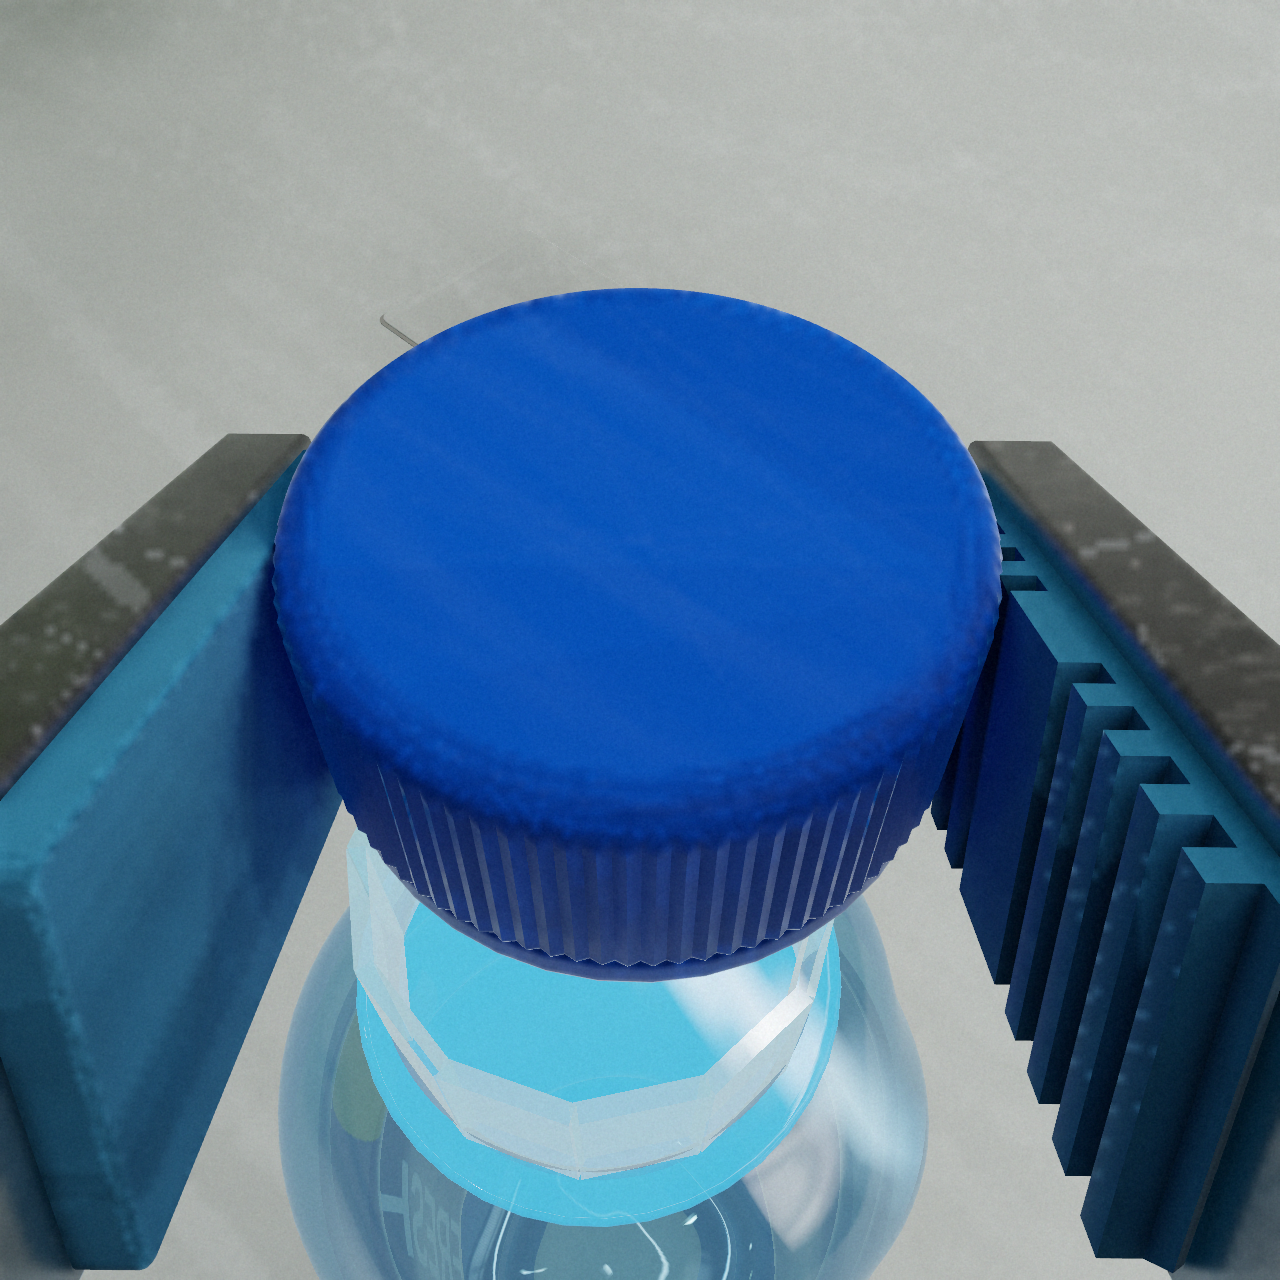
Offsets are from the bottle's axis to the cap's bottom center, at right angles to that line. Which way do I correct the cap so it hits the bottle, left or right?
left

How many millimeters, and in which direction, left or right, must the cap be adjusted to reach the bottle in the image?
3.3 mm, left

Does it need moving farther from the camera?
No.

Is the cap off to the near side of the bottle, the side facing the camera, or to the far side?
far

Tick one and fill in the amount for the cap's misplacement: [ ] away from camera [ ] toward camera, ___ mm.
Away from camera, 7.9 mm
